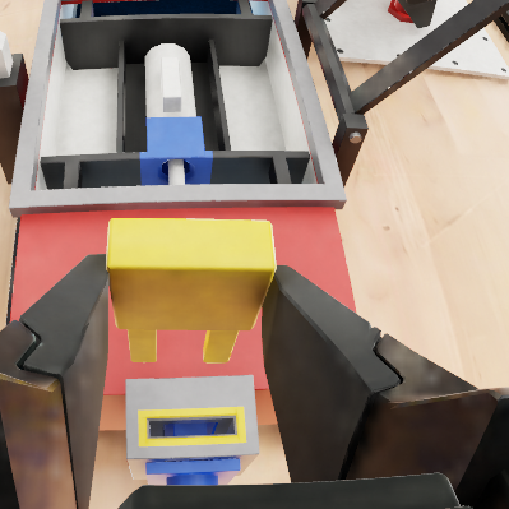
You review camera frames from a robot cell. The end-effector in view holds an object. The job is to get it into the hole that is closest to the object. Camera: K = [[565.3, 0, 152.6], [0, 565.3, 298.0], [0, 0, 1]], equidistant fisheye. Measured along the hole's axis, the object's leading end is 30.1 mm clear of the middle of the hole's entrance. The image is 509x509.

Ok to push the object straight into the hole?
No. Twist the object 2.3° counterclockwise, as seen from its tail end. Move the object 6.5 mm right and 10.6 mm towards the camera. Then push it straight in.
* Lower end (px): [179, 360]
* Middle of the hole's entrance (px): [192, 426]
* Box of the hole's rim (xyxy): [147, 414, 237, 438]
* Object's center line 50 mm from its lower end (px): [188, 271]
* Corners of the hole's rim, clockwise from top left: [147, 418], [236, 414], [237, 434], [147, 438]
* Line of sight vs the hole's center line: 13.8°
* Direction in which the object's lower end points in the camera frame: [0.01, 0.44, 0.90]
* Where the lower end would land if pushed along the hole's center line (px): [176, 392]
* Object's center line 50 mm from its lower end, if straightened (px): [186, 270]
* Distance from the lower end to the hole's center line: 12.5 mm
